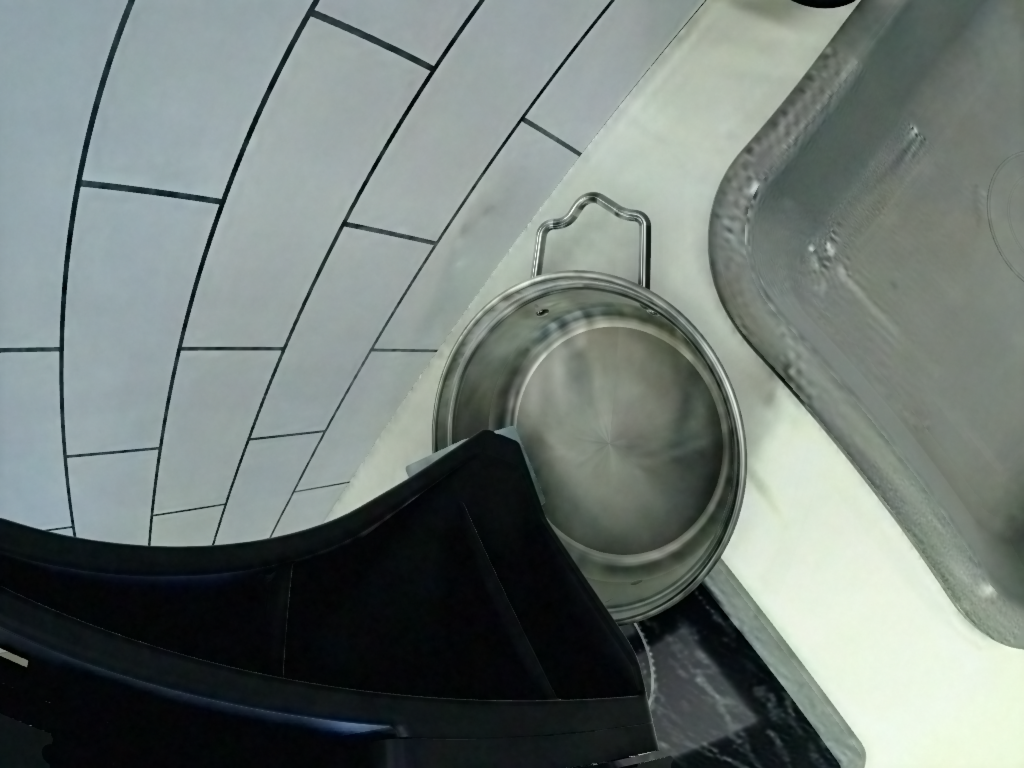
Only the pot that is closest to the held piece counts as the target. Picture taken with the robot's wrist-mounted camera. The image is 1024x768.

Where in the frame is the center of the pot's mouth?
(560, 457)
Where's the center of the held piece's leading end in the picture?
(500, 475)
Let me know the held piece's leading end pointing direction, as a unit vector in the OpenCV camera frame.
[0.56, -0.10, 0.82]
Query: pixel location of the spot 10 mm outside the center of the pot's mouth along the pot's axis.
(539, 463)
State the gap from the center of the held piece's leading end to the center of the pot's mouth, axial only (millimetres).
2
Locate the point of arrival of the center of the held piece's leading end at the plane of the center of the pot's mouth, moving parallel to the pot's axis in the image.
(505, 474)
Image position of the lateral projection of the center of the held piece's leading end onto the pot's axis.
(555, 458)
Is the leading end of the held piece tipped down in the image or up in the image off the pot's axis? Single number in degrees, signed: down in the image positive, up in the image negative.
-5
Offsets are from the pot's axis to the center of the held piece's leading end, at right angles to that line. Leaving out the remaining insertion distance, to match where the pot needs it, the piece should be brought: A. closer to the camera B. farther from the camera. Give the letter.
A
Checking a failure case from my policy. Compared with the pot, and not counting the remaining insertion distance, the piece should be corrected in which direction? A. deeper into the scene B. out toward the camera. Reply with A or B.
B
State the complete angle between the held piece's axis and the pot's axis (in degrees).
5
